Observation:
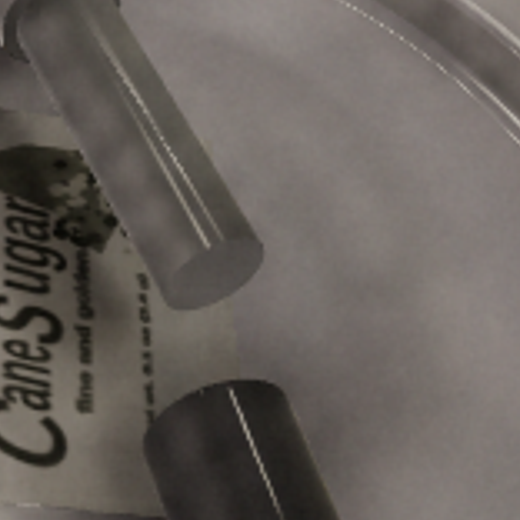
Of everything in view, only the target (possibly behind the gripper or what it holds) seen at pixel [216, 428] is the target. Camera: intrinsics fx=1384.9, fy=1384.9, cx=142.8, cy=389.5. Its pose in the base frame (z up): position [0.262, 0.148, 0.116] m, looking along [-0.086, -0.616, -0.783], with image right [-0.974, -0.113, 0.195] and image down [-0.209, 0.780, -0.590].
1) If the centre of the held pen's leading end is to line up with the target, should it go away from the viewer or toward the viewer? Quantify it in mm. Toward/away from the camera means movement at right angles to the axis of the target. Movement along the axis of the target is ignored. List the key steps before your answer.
Leading end at [214, 275], target at [216, 428]
Gap along the axis ≈ 13.5 mm
Pushed straight in, it lands at [261, 384]
Its miss has a component of 23.2 px toward the viewer
Scale that way ≈ 5.89 px/mm
Offset = 23.2 / 5.89 = 3.9 mm
Answer: 3.9 mm away
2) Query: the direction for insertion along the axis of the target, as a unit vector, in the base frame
[-0.39, 0.92, 0.04]
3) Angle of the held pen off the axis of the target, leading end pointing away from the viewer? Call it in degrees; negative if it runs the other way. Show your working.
Leading end at [214, 275]
30 mm back along its center line: [86, 55]
If it were straight, that would be at [127, 73]
The difference has a component of 36.9 px toward the viewer
At about 7.1 px/mm, that's 36.9 / 7.1 = 5.2 mm
Its tail end leans asin(5.2 / 30) = 10° that way, so its leading end points away from the viewer
Answer: 10
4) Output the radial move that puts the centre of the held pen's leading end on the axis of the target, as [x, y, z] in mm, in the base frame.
[2.6, 1.4, -5.9]
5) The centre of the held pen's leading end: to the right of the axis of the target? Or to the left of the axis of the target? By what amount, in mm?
5.3 mm right
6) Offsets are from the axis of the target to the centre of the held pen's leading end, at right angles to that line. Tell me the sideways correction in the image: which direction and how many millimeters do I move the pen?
Left, 5.3 mm
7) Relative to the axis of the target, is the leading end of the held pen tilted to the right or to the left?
Right
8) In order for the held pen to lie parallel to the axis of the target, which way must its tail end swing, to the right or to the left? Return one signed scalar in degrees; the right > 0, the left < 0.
6
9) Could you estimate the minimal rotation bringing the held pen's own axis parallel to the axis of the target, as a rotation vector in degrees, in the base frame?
[5, 3, -10]
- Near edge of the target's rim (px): [198, 389]
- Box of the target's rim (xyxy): [144, 380, 287, 472]
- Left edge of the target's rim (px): [146, 456]
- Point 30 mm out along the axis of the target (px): [126, 202]
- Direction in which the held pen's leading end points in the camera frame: [0.43, 0.80, -0.42]
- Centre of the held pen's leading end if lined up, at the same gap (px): [172, 319]
